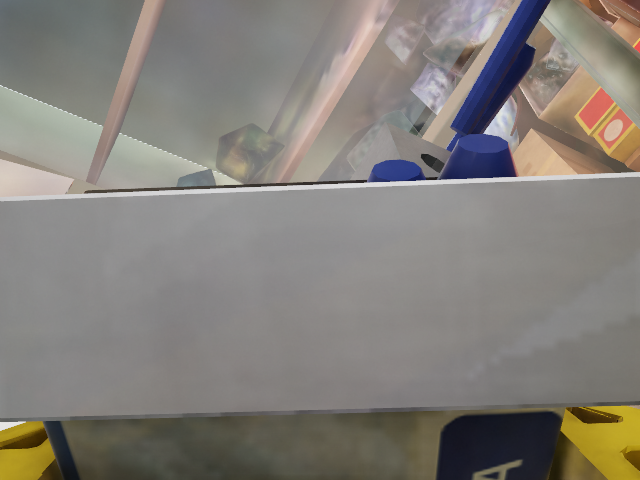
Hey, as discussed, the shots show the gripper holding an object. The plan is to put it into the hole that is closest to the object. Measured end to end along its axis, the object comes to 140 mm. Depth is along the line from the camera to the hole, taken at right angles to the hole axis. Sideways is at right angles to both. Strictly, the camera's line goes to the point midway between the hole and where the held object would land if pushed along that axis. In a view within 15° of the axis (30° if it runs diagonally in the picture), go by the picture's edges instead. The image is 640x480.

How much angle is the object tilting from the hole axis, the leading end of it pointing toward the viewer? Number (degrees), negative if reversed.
22.2
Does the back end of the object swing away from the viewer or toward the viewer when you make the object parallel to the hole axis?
Toward
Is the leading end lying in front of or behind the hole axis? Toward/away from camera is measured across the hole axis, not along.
Behind
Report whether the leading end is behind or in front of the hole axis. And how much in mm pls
Behind, 5 mm
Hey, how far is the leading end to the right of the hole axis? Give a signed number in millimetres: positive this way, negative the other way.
0
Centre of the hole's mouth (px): x=436, y=164
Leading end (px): x=459, y=131
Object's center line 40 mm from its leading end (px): x=517, y=32
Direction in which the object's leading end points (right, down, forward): [-0.49, 0.86, 0.11]
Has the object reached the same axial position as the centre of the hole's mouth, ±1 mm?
No
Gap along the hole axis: 13 mm
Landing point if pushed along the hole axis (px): x=438, y=161
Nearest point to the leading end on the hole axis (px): x=457, y=134
